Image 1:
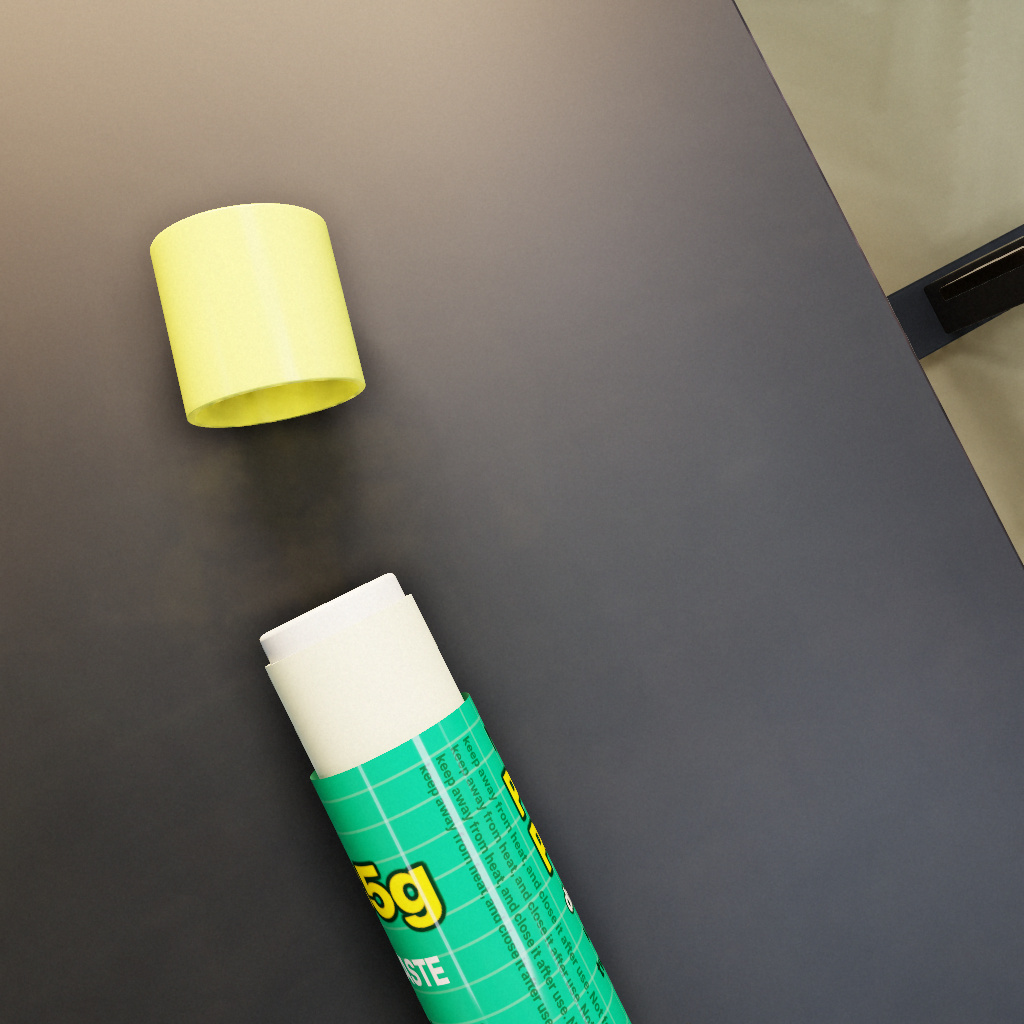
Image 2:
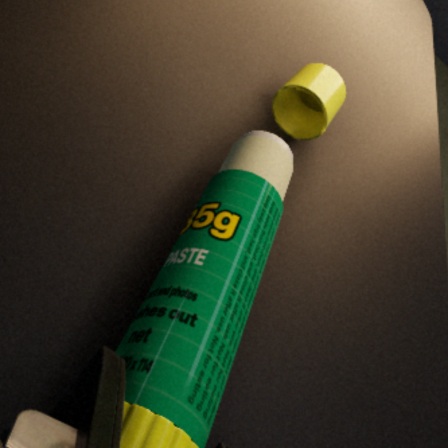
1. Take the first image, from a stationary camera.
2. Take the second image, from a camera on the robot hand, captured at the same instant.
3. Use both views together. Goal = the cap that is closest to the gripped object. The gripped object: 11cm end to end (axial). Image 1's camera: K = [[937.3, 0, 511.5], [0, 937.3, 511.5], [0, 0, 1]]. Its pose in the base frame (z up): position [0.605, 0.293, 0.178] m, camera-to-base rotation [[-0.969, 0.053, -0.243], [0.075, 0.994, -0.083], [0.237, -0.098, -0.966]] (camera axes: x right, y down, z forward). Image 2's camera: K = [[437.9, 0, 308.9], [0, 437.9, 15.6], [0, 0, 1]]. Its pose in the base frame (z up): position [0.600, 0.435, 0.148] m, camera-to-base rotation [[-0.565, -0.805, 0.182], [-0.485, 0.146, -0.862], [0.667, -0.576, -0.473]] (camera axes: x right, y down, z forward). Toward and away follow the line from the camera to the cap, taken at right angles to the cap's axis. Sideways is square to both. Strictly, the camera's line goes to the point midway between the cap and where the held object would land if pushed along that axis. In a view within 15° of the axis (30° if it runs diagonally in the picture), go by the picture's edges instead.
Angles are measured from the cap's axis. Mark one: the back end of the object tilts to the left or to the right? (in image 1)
right
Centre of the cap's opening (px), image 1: [278, 404]
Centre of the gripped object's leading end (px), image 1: [326, 603]
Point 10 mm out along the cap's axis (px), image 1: [292, 461]
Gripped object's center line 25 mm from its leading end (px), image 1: [391, 736]
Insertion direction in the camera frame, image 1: [-0.24, -0.97, 0.04]
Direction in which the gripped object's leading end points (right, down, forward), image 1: [-0.44, -0.90, 0.01]
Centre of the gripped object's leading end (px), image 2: [265, 153]
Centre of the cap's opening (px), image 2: [298, 113]
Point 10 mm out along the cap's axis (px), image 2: [290, 123]
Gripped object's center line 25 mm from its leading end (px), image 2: [244, 200]
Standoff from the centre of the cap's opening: 34.9 mm
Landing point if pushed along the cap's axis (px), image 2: [298, 113]
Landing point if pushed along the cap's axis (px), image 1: [279, 404]
